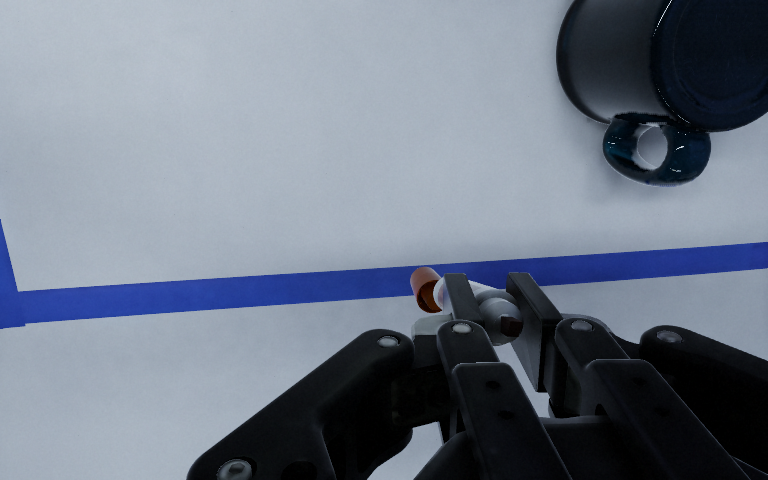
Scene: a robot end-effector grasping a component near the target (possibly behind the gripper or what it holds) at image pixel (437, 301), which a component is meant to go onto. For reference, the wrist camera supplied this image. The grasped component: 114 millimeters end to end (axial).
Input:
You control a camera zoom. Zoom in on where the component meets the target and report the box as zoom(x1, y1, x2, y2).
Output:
zoom(380, 250, 480, 350)
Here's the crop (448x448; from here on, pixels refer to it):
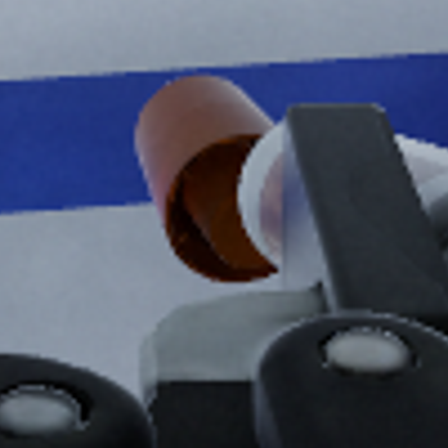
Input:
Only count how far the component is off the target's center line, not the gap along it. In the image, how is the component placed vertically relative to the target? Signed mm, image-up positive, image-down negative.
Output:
+5.9 mm
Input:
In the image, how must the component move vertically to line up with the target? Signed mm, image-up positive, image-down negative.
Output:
-5.9 mm
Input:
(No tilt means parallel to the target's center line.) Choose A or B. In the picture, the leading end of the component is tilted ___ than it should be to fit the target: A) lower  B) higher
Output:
A
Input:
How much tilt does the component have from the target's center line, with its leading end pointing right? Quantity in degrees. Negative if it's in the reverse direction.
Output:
8
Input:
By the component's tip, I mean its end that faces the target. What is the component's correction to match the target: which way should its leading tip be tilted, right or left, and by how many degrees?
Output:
Left, 8 degrees
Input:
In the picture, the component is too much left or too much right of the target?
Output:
Too much right
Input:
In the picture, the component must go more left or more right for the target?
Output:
More left
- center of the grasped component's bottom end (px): [320, 195]
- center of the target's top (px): [256, 230]
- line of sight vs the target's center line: 29 degrees
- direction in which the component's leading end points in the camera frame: [-0.01, 0.02, 1.00]
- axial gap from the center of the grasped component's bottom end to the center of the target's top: 4.7 mm
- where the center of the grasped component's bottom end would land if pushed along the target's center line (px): [308, 177]
